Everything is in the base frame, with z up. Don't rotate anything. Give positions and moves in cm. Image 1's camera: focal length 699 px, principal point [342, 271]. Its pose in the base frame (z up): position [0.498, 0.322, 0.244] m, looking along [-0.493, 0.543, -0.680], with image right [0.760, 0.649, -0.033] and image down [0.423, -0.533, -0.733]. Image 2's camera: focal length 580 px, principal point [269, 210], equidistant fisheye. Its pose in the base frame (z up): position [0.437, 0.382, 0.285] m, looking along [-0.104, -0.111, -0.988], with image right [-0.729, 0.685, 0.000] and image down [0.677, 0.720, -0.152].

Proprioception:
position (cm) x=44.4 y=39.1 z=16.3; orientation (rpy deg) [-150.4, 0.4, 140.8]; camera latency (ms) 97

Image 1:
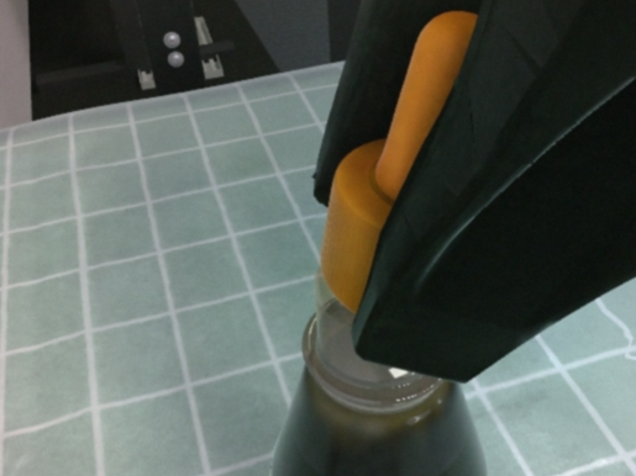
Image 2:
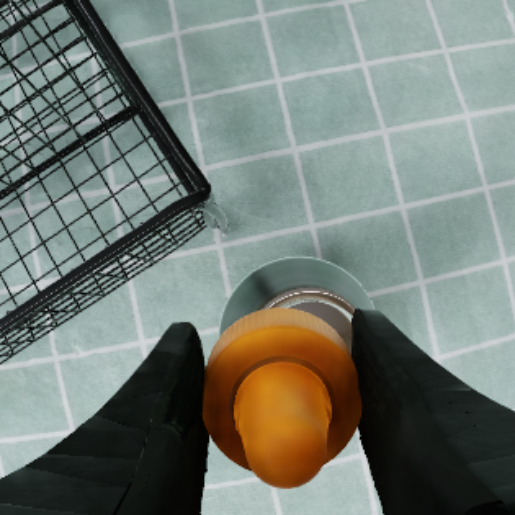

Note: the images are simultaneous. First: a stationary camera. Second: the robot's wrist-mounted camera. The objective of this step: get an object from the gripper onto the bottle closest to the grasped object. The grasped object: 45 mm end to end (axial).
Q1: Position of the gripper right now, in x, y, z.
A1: x=44.4 y=39.1 z=16.3

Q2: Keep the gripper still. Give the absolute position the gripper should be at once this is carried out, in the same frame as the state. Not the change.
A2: x=44.4 y=39.1 z=16.3

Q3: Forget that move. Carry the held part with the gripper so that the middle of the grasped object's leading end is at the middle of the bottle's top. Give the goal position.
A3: x=43.5 y=39.3 z=13.9
